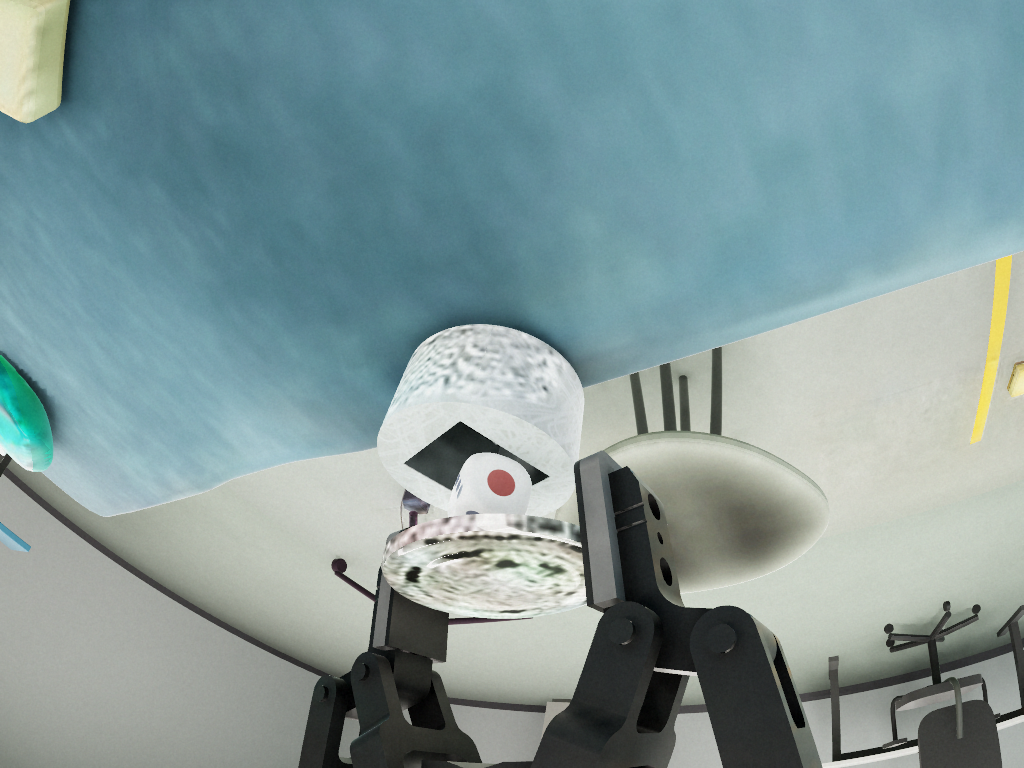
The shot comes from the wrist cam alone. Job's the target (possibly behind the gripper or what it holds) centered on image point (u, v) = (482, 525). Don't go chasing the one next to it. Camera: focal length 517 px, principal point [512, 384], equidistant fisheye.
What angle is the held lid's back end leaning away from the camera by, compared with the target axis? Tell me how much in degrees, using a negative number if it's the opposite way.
-1
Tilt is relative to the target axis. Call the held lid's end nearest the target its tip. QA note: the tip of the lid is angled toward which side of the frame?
Left
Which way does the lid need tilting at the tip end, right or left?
Right
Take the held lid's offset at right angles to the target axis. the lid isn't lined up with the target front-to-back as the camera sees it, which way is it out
back, away from the camera
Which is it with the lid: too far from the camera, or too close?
Too far from the camera, 5.2 mm.
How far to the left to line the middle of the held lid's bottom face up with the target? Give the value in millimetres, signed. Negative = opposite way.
6.8
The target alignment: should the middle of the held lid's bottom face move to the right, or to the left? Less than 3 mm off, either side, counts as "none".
left
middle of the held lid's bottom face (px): [500, 570]
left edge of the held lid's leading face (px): [383, 560]
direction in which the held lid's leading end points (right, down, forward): [0.00, -0.72, 0.69]
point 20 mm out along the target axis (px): [465, 597]
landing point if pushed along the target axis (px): [506, 539]
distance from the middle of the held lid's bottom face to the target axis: 8.6 mm
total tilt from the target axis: 9°
